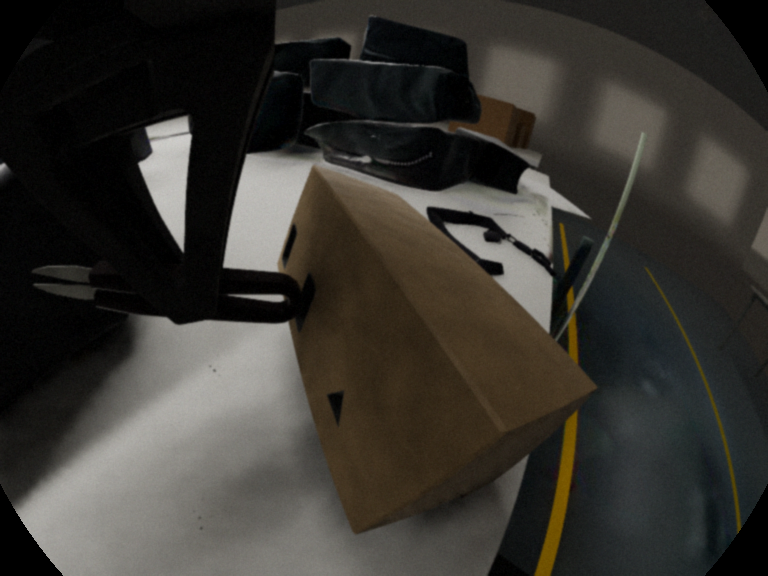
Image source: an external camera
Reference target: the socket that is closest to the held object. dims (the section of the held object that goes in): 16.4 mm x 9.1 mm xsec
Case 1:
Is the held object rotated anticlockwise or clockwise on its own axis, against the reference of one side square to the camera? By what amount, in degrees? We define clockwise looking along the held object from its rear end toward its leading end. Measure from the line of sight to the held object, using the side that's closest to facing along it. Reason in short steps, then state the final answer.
Across its leading end, its midline runs from (299, 310) to (303, 289)
Square to the camera, that would run from (301, 313) to (302, 286)
So it's rolled about 36° clockwise
Answer: 36° clockwise
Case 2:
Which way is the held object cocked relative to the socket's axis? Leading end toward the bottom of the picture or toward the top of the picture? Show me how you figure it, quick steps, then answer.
Leading end at (301, 300)
50 mm back along its center line: (155, 289)
If it were straight, that would be at (151, 276)
The difference has a component of 12.2 px toward the bottom of the picture
At about 3.27 px/mm, that's 12.2 / 3.27 = 3.7 mm
Its rear end leans asin(3.7 / 50) = 4° that way, so its leading end points toward the top of the picture
Answer: up
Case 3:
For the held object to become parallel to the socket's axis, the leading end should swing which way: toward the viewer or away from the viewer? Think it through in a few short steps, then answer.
If it were straight, the held object would be seen about 72° from end-on
It's seen about 80° from end-on
Its rear end leans 80 - 72 = 8° away from the viewer, so its leading end points toward the viewer
Answer: away
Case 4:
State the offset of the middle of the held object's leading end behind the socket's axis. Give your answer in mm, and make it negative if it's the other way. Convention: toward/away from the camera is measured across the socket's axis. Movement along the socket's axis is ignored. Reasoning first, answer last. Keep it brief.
Leading end at (301, 300), socket at (303, 302)
Gap along the axis ≈ 1.9 mm
Pushed straight in, it lands at (306, 300)
Its miss has a component of 2.6 px toward the viewer
Scale that way ≈ 0.94 px/mm
Offset = 2.6 / 0.94 = 2.8 mm
Answer: -2.8
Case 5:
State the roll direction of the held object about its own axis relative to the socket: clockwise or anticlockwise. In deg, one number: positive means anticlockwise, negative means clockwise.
+1
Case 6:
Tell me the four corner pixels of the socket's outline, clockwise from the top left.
(309, 271), (315, 291), (299, 333), (294, 312)
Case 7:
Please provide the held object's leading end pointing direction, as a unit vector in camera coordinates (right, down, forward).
[0.90, 0.07, 0.43]
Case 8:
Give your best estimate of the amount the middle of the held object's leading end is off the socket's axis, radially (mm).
2.9
